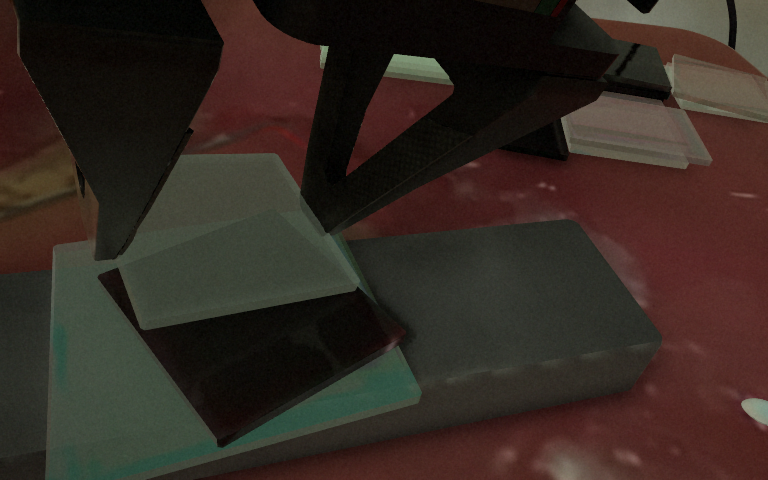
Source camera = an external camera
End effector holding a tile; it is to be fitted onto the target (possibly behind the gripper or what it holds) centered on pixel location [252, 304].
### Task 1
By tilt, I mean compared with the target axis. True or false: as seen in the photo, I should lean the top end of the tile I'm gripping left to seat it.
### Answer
True
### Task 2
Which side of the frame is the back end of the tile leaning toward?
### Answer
Right
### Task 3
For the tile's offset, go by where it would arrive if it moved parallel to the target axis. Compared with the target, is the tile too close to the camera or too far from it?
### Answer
Too far
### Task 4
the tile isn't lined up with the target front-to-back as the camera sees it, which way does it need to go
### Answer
forward, toward the camera
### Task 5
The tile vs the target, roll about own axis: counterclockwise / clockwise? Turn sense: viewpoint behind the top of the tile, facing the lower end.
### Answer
Clockwise
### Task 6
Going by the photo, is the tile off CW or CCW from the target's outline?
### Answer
It's off 10° CW.
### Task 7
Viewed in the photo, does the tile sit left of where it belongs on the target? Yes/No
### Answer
Yes
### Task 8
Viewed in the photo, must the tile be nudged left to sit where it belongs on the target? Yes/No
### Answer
No
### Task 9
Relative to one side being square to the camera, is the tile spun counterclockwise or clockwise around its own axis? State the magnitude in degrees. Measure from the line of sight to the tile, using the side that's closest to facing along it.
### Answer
Counterclockwise, 30°
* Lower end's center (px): (221, 229)
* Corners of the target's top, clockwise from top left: (95, 275), (273, 206), (408, 332), (220, 450)
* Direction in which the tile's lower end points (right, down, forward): [-0.36, 0.72, 0.59]
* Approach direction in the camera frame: [-0.14, 0.75, 0.65]
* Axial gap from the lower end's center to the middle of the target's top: 8.2 mm
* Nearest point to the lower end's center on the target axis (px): (252, 279)
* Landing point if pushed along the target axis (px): (222, 253)
